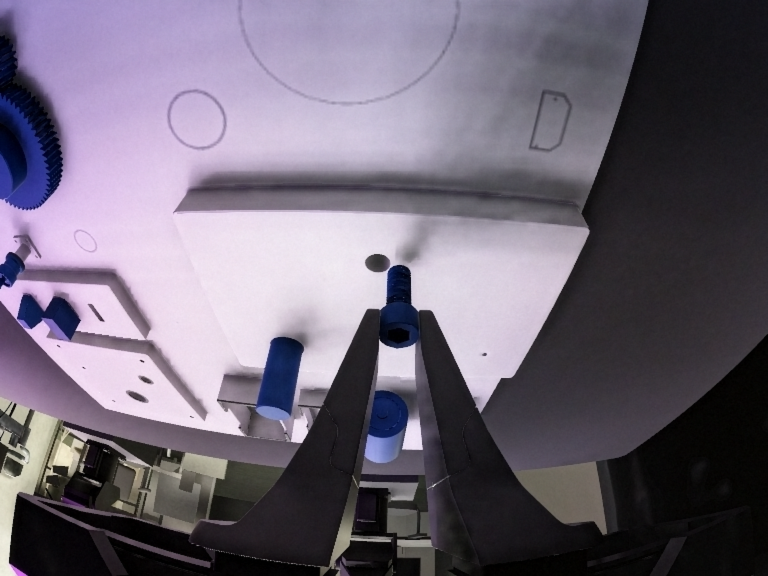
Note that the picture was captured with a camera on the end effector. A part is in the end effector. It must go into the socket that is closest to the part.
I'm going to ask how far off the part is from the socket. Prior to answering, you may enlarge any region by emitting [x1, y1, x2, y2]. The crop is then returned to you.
[330, 220, 460, 350]
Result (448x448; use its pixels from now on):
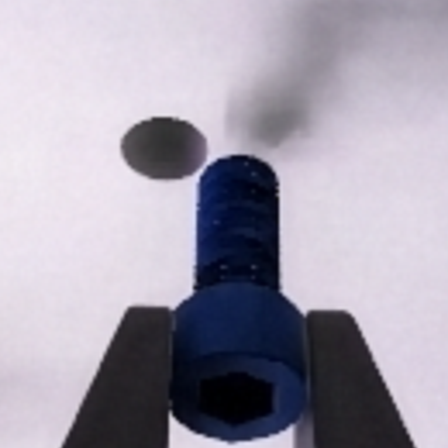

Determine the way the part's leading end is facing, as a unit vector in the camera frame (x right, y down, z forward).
[0.03, -0.69, 0.73]

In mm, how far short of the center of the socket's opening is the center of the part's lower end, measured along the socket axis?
5 mm

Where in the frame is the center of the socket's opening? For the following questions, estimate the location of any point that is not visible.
(165, 150)

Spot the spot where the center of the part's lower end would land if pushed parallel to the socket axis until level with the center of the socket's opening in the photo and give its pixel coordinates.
(238, 148)

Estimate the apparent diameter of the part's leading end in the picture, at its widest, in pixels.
81 px

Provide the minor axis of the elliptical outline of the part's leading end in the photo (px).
61 px

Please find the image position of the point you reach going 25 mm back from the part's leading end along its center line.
(237, 369)

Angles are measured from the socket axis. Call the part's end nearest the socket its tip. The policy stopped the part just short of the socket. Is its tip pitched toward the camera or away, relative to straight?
Its tip is pitched away from the camera.

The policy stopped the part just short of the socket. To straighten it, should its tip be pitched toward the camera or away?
Its tip should be pitched toward the camera.

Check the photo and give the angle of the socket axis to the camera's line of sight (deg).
44 degrees

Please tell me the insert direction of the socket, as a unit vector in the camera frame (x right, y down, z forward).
[0.03, -0.74, 0.67]

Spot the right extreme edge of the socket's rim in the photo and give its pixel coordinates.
(208, 151)

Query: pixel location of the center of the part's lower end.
(238, 181)
